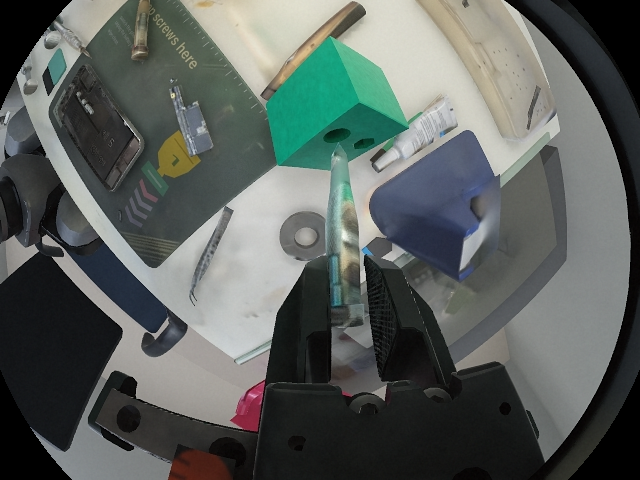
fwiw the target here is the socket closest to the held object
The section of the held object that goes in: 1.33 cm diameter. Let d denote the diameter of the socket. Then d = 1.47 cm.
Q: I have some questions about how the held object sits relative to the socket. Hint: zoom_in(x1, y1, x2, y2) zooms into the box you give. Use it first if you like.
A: zoom_in(260, 100, 390, 230)
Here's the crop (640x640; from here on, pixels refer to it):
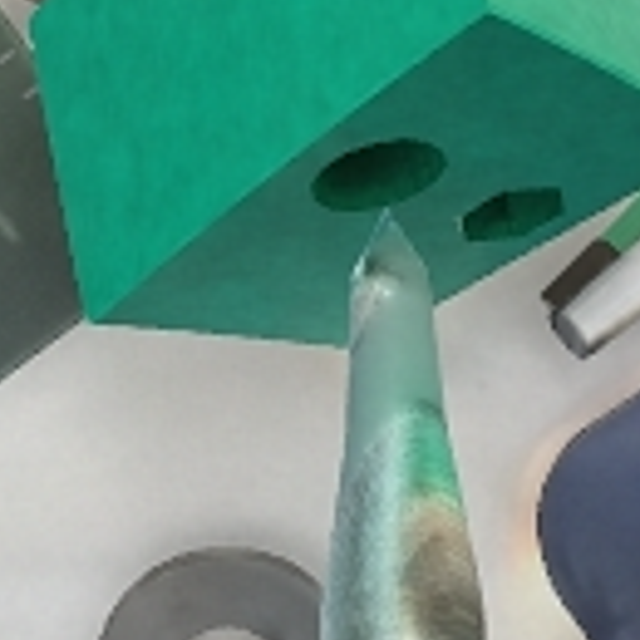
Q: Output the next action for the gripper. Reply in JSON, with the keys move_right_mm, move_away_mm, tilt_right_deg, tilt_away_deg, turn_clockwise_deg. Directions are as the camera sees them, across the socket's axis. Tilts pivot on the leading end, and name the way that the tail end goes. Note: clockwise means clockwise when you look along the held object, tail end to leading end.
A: {"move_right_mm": 0.2, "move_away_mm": -1.9, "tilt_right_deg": 11, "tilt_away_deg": 10, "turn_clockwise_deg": 0}
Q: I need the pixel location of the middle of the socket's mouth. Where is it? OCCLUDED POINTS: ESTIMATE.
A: (378, 177)
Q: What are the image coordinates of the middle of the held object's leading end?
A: (386, 208)
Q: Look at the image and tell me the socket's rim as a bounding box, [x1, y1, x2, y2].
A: [311, 139, 445, 211]
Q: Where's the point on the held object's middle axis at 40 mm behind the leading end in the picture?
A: (401, 560)
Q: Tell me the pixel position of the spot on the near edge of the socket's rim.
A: (368, 144)
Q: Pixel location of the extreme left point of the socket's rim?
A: (311, 197)
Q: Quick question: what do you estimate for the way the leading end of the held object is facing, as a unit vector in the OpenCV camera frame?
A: [-0.01, -0.98, 0.22]
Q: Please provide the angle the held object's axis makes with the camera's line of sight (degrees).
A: 54°
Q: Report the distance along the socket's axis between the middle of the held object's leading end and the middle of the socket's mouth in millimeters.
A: 3 mm
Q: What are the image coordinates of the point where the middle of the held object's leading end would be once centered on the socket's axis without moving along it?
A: (386, 200)
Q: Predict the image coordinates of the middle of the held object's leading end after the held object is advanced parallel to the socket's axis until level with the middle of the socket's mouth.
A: (379, 185)
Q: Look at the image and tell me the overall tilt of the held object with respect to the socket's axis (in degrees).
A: 15°
